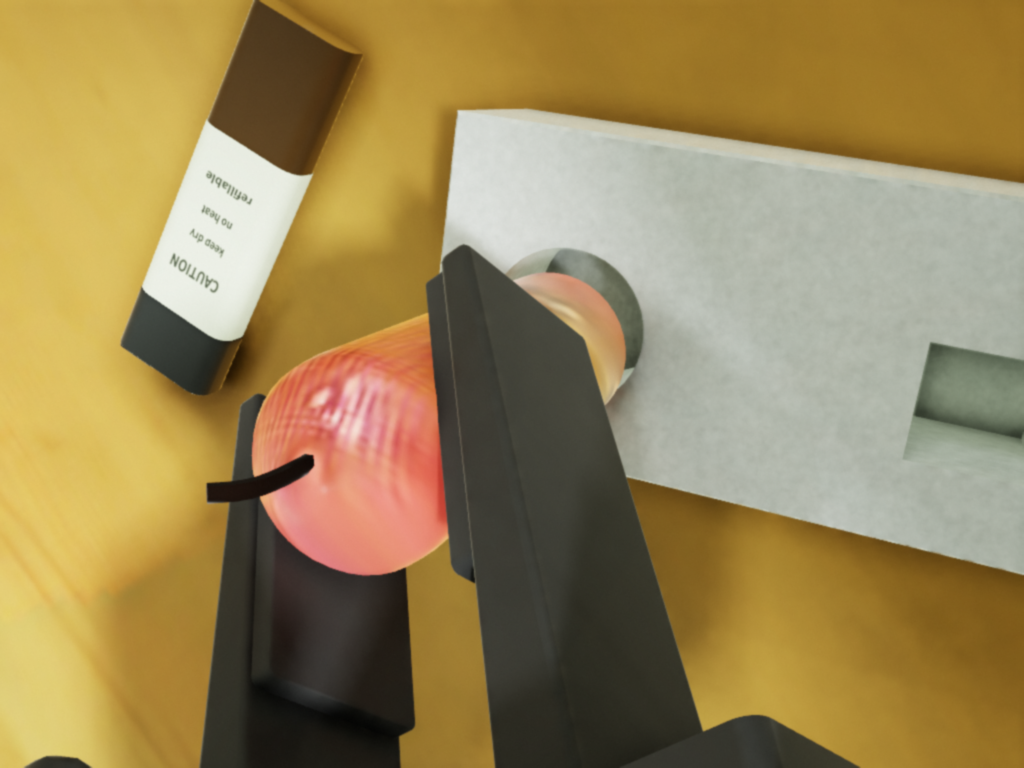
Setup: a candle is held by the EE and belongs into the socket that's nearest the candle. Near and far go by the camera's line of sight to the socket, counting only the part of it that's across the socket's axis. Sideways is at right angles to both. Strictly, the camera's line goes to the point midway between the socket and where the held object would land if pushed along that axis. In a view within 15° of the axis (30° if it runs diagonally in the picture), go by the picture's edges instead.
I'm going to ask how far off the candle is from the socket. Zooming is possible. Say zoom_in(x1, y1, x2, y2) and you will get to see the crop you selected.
zoom_in(210, 230, 700, 720)
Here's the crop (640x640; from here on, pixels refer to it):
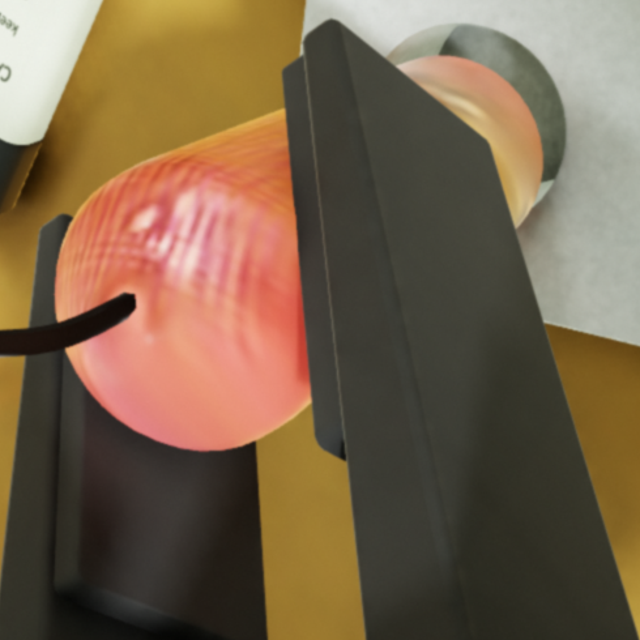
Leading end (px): (446, 155)
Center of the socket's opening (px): (462, 127)
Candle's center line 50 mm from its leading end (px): (281, 248)
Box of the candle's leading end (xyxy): [353, 54, 544, 252]
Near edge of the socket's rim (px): (549, 73)
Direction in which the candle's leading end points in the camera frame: [0.36, -0.21, 0.91]
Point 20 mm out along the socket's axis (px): (410, 159)

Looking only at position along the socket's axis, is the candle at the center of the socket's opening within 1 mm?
Yes
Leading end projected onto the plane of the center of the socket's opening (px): (448, 154)
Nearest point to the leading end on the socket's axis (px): (461, 128)

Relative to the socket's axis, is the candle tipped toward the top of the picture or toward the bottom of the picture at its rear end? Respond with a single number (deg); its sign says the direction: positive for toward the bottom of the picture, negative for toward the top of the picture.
-1

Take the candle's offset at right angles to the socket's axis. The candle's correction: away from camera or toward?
Toward the camera.

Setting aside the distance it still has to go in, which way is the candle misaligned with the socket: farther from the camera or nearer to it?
Farther

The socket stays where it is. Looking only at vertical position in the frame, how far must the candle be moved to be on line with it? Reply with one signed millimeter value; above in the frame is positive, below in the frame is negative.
+1.9 mm
